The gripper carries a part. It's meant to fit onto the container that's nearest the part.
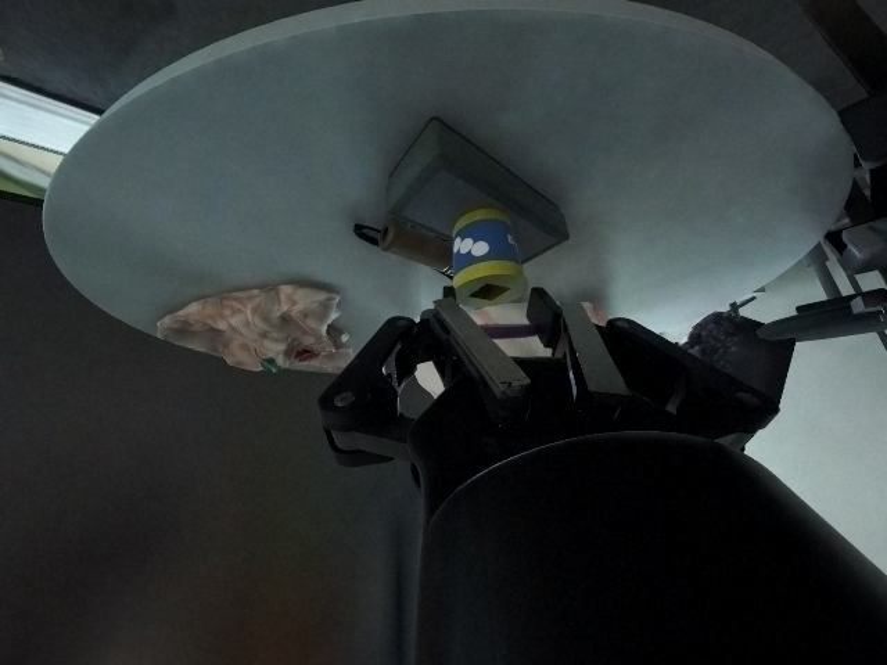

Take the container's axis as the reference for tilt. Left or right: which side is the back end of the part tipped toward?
Left

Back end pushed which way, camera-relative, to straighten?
Toward the camera.

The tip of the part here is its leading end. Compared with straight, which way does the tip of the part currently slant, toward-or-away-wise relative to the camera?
Toward the camera
